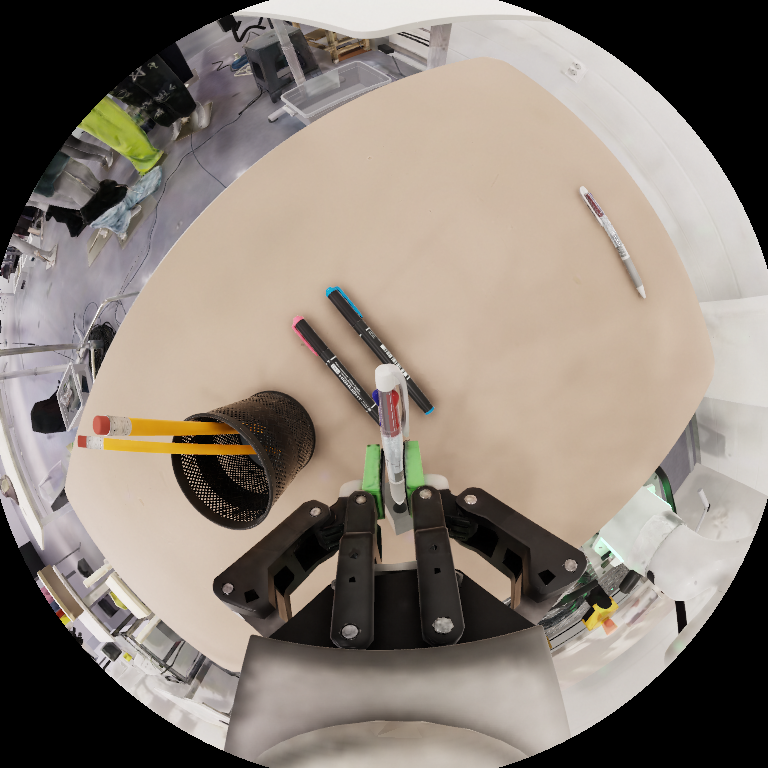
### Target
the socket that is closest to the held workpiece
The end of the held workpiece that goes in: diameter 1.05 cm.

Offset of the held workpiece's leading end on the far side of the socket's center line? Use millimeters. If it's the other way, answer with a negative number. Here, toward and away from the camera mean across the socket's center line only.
3

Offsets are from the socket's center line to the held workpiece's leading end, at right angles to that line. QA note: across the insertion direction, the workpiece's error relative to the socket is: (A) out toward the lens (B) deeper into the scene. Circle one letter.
B

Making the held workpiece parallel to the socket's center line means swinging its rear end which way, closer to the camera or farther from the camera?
Farther

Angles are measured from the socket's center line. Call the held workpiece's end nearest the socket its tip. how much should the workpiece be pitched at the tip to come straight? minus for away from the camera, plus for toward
+15°

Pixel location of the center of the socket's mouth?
[399, 507]

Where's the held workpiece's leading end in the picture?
[399, 502]

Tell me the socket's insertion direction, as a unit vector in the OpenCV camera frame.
[0.12, 0.86, 0.50]

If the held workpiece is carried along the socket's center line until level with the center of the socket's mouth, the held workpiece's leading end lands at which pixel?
[400, 504]
